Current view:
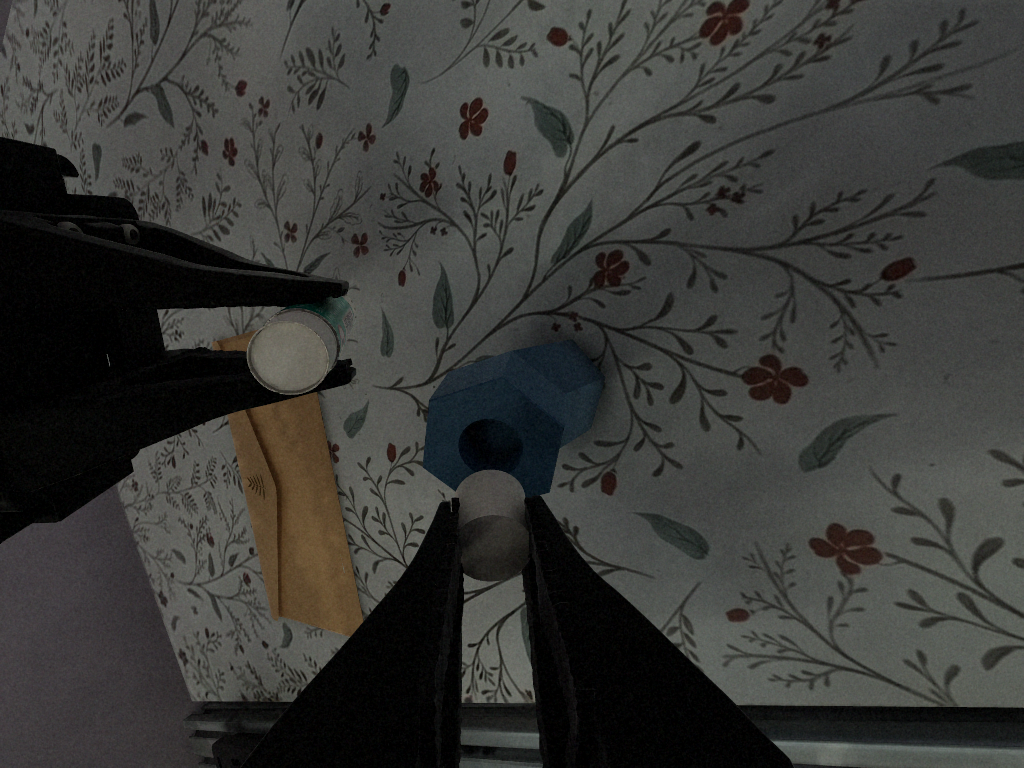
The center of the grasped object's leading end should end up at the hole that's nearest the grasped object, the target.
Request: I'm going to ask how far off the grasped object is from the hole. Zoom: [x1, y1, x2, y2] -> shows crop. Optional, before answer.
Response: [360, 370, 580, 590]
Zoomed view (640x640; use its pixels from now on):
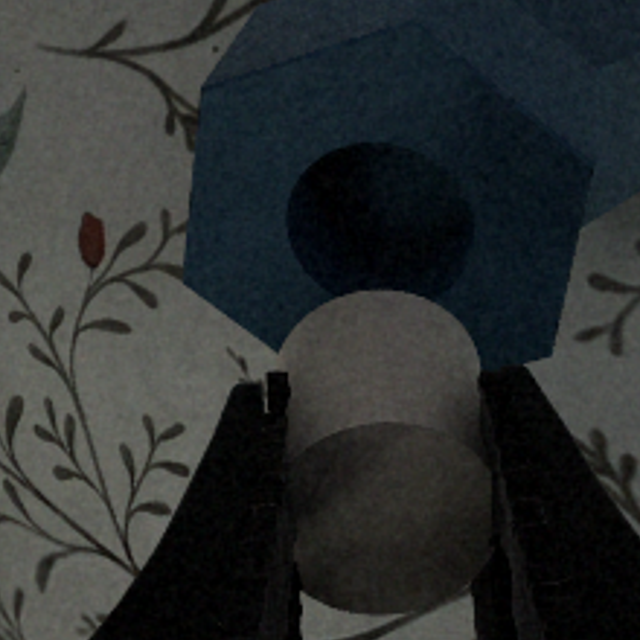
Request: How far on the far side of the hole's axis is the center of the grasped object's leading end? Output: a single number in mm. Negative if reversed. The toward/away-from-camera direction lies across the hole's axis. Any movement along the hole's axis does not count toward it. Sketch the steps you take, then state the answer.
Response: Leading end at (377, 378), hole at (379, 228)
Gap along the axis ≈ 19.7 mm
Pushed straight in, it lands at (406, 271)
Its miss has a component of 34.0 px further from the camera
Scale that way ≈ 7.94 px/mm
Offset = 34.0 / 7.94 = 4.3 mm
Answer: 4.3
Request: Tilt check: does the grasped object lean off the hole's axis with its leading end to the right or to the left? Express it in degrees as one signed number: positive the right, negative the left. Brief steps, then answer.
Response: Leading end at (377, 378)
20 mm back along its center line: (384, 519)
If it were straight, that would be at (339, 522)
The difference has a component of 41.8 px to the right
At about 12.14 px/mm, that's 41.8 / 12.14 = 3.4 mm
Its back end leans asin(3.4 / 20) = 10° that way, so its leading end points to the left
Answer: -10
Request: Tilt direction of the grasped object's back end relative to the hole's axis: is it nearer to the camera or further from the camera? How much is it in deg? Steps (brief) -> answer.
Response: Leading end at (377, 378)
20 mm back along its center line: (384, 519)
If it were straight, that would be at (339, 522)
The difference has a component of 13.0 px nearer to the camera
At about 9.56 px/mm, that's 13.0 / 9.56 = 1.4 mm
Its back end leans asin(1.4 / 20) = 4° that way, so its leading end points further from the camera
Answer: 4° nearer
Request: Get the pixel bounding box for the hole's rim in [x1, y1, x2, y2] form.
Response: [286, 142, 473, 309]
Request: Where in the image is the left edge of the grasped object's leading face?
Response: (276, 359)
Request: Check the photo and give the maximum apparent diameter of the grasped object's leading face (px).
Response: 206
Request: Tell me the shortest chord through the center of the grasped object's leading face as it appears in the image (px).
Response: 174
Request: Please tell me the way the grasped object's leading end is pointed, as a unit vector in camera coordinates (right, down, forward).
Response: [-0.07, -0.35, 0.94]
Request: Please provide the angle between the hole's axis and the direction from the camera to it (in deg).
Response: 31
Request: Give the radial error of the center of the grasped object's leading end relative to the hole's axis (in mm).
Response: 5.9
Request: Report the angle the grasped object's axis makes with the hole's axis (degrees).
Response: 11
